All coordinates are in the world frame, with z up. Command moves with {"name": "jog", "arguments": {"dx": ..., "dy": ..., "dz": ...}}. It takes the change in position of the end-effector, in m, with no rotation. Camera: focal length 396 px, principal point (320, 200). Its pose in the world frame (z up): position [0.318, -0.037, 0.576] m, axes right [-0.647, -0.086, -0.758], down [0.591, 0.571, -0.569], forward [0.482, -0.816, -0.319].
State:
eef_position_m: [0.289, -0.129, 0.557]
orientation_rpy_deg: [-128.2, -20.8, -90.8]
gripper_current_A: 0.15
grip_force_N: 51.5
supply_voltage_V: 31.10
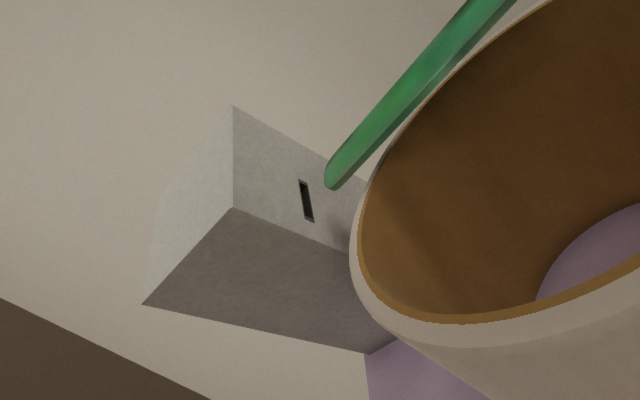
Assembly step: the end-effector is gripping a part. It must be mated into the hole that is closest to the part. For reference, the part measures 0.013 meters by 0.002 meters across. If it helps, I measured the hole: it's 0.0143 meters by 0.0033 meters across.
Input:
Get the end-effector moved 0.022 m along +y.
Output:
{"name": "jog", "arguments": {"dx": 0.000, "dy": 0.022, "dz": 0.000}}
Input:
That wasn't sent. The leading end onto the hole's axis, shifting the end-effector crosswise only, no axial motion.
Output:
{"name": "jog", "arguments": {"dx": 0.000, "dy": 0.000, "dz": 0.000}}
